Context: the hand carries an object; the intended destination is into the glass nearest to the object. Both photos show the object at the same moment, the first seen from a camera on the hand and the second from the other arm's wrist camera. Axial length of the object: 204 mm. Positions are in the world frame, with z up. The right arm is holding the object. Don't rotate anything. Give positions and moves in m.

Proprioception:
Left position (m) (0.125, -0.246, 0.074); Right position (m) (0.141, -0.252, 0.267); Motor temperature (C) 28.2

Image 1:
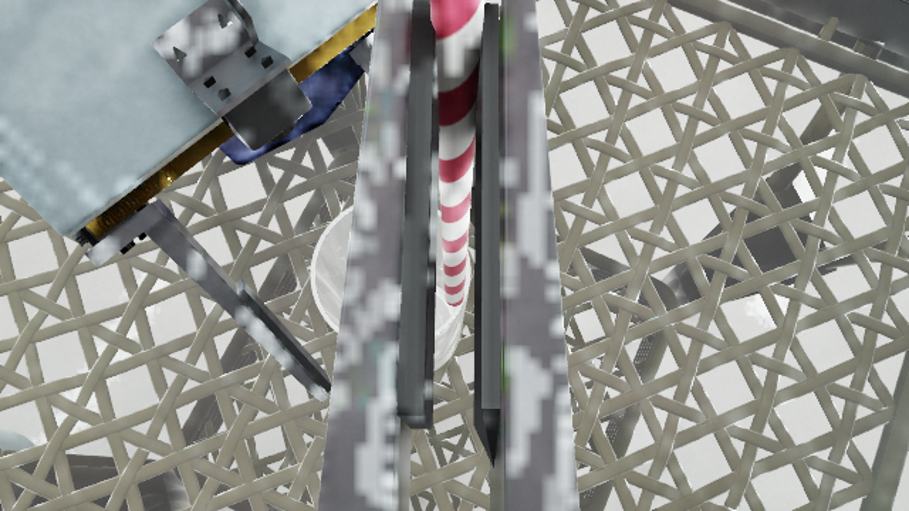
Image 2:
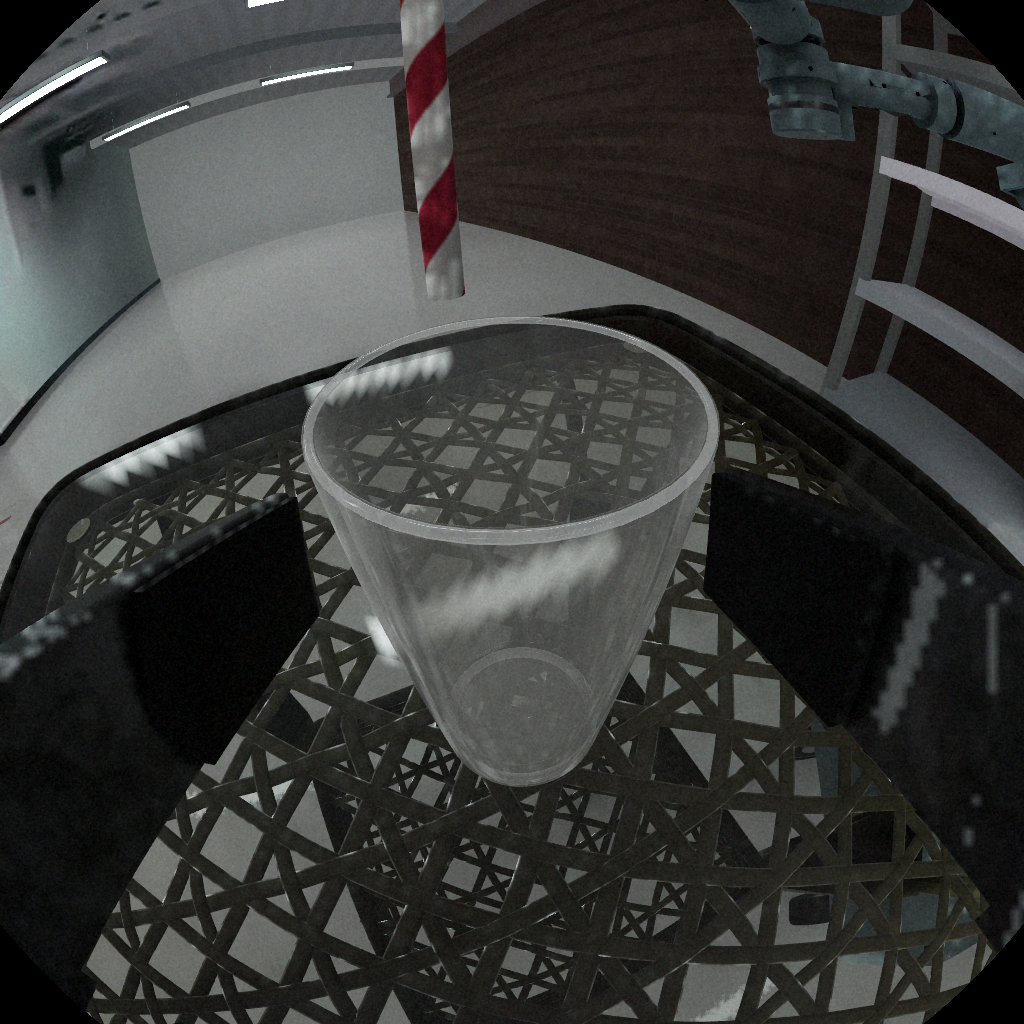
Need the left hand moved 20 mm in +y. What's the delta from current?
(0.000, 0.020, 0.000)
